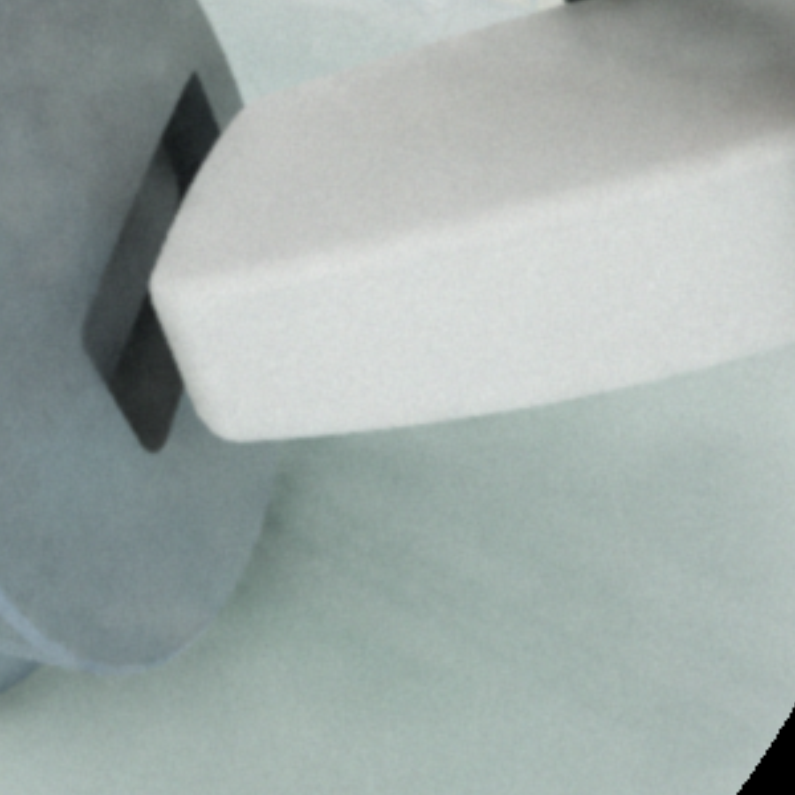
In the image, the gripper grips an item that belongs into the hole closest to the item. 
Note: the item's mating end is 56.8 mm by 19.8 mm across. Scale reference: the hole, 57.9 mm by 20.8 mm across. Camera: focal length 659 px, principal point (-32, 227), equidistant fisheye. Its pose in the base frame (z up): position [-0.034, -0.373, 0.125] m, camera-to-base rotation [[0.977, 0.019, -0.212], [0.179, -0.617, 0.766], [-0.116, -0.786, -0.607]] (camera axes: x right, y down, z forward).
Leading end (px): (219, 236)
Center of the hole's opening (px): (184, 227)
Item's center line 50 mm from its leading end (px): (624, 140)
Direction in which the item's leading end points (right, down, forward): [-0.75, 0.20, 0.63]
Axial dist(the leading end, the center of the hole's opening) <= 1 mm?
No
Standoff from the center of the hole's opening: 4.3 mm
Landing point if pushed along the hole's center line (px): (186, 242)
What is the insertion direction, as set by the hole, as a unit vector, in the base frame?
[-0.87, 0.24, -0.43]
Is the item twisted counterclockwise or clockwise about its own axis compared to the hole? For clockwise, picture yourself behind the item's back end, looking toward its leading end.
Clockwise
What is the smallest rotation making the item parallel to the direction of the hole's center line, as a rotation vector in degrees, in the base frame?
[1, 1, -1]
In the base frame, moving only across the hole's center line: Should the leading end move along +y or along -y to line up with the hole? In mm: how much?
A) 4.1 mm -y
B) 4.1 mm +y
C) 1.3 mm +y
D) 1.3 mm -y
C
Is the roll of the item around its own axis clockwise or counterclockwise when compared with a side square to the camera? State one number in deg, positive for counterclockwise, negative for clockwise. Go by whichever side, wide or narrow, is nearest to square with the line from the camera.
24
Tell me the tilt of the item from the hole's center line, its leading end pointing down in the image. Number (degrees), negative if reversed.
1
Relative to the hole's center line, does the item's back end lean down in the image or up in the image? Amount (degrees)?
Up, 1°
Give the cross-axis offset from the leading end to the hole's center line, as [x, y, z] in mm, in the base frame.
[-0.3, 1.3, 1.3]
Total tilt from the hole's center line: 1°
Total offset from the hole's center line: 1.8 mm
